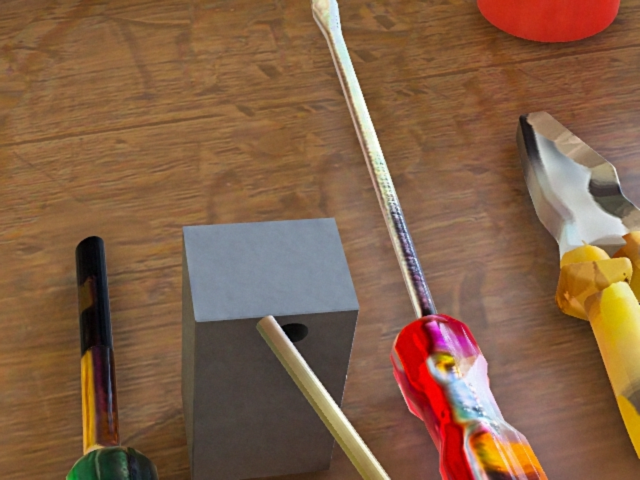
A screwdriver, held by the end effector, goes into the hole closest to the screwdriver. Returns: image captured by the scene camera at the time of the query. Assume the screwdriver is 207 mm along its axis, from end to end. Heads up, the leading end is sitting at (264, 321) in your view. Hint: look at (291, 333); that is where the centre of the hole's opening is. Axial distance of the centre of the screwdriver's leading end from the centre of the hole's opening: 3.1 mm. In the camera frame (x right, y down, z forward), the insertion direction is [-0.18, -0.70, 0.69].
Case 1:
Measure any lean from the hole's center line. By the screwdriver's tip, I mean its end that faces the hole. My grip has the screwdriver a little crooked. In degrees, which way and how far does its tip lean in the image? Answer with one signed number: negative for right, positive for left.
19°
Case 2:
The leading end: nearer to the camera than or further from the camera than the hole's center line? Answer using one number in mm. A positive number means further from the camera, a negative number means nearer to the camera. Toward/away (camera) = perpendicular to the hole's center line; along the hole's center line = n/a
-10.2
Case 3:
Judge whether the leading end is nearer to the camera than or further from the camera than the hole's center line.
Nearer
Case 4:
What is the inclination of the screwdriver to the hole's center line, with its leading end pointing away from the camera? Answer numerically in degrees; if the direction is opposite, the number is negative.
-12
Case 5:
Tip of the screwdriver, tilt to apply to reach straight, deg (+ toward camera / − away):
-12°
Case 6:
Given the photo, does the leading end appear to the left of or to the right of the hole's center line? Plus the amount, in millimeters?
5.8 mm left
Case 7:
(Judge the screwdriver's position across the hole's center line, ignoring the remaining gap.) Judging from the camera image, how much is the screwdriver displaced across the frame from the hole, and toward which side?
5.8 mm toward the left
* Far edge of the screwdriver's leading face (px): (264, 325)
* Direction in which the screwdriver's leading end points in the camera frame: [-0.51, -0.72, 0.47]
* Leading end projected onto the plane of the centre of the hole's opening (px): (262, 310)
